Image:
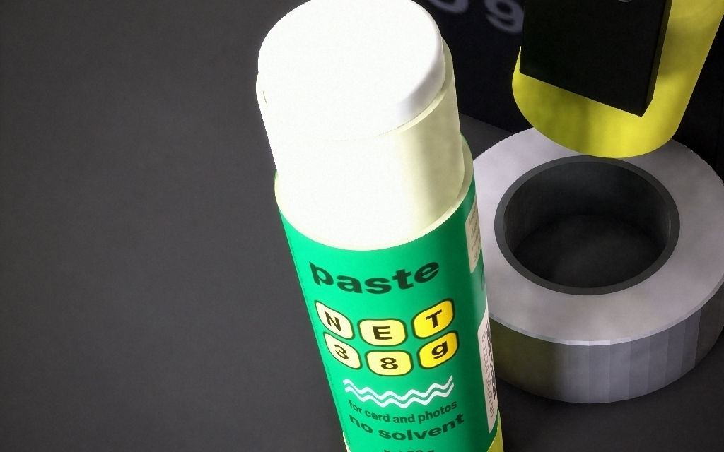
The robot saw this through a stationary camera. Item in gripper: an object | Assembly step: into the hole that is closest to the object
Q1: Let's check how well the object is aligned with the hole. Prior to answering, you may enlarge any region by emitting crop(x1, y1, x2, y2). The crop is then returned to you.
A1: crop(294, 0, 724, 430)
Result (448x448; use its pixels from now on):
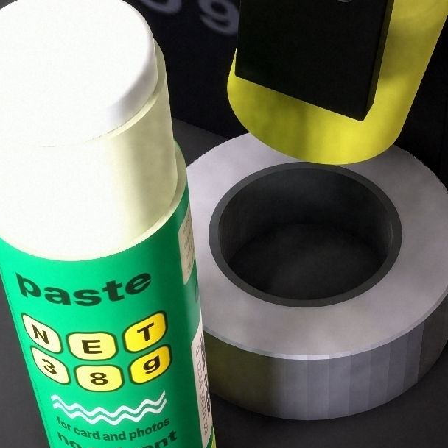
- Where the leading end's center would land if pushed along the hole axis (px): [314, 240]
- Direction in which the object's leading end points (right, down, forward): [-0.10, 0.64, 0.76]
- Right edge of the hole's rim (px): [392, 231]
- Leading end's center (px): [315, 100]
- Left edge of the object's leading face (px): [226, 86]
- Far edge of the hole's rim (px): [304, 168]
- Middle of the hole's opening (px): [304, 231]
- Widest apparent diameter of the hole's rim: 175 px
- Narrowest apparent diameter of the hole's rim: 131 px
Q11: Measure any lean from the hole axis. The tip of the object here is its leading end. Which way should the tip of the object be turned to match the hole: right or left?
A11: Right
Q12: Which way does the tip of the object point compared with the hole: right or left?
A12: Left
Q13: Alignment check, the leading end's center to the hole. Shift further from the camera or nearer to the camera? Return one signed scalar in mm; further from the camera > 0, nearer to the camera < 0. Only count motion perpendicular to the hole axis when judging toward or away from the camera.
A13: 2.3
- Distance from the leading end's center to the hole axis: 3.0 mm
